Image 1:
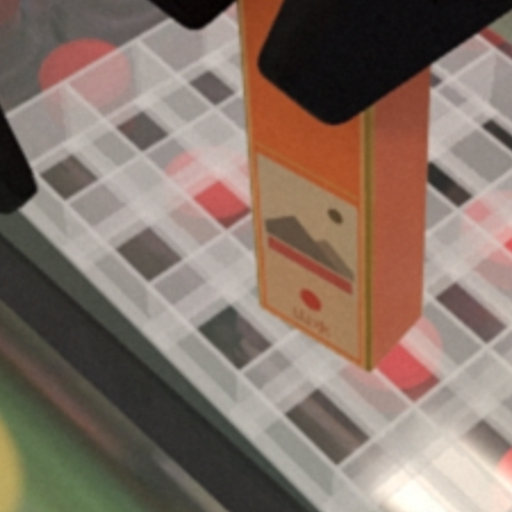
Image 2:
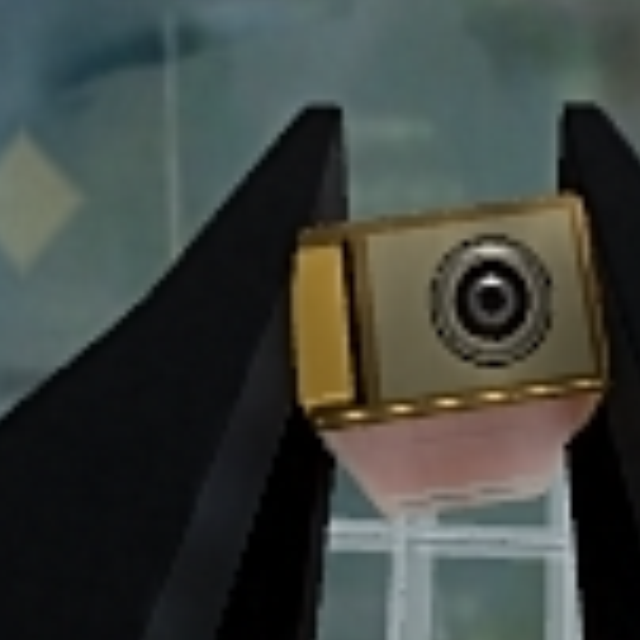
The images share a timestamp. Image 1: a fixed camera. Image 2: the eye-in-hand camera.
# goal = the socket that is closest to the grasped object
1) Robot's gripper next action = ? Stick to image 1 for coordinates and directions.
Swing the grasped object's tail end 2° right and 3° closer to the camera, pivoting on its leading end. Roll it 9° clockwise, as seen from its tail end. Shift the grasped object 1 mm left and 2 mm farther from the camera. Then guide it straight in.
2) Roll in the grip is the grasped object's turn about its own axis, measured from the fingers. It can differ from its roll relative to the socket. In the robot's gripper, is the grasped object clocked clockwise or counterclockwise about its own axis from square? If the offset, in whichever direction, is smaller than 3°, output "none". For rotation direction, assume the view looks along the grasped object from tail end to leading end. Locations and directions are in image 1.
Counterclockwise
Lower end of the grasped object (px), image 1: x=340, y=312
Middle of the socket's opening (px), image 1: x=326, y=389
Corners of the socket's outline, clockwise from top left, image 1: x=244, y=374, x=315, y=320, x=409, y=403, x=338, y=463
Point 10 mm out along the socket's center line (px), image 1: x=328, y=346
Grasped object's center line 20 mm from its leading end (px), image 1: x=338, y=204
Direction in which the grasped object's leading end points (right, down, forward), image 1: [-0.03, 0.72, 0.70]
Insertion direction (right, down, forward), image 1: [-0.07, 0.68, 0.73]
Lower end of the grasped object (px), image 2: x=458, y=448
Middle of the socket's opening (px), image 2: x=487, y=469
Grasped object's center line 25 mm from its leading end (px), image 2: x=456, y=420
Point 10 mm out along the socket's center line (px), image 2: x=482, y=460
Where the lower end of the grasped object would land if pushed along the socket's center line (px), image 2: x=469, y=467
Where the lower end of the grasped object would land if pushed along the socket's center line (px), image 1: x=336, y=400
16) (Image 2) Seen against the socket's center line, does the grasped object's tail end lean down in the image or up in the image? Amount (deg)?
0°
